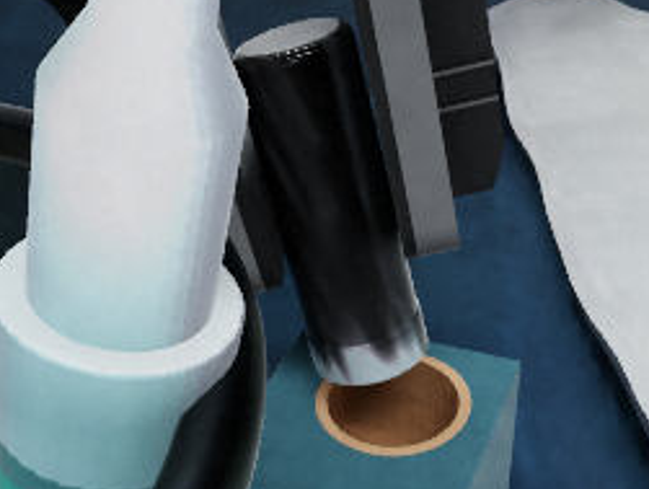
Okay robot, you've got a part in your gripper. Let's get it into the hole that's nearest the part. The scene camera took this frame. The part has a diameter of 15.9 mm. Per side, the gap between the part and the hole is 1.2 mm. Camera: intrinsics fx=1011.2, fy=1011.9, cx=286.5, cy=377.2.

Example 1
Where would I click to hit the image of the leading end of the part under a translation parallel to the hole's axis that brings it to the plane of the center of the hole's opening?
[372, 379]
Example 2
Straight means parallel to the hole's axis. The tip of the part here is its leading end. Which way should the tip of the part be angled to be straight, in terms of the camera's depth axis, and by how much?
Away from the camera, 9°
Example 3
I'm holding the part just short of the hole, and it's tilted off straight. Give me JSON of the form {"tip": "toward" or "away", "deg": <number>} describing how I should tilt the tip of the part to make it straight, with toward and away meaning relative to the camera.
{"tip": "away", "deg": 9}
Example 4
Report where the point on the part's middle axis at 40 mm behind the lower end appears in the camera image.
[298, 73]
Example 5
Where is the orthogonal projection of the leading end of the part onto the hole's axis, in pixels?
[392, 374]
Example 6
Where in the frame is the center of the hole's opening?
[392, 400]
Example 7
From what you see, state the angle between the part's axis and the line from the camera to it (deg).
59 degrees
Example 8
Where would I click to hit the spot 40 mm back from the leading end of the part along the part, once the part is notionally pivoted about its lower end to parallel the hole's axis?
[363, 82]
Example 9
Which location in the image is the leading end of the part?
[371, 353]
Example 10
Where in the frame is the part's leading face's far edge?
[372, 324]
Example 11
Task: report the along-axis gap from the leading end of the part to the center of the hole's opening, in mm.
4.7 mm
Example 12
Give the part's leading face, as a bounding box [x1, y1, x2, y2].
[315, 323, 428, 386]
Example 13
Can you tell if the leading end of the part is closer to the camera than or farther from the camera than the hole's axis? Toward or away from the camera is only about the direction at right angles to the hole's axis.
farther
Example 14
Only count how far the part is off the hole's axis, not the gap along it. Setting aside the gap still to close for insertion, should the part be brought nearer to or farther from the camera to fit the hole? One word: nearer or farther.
nearer
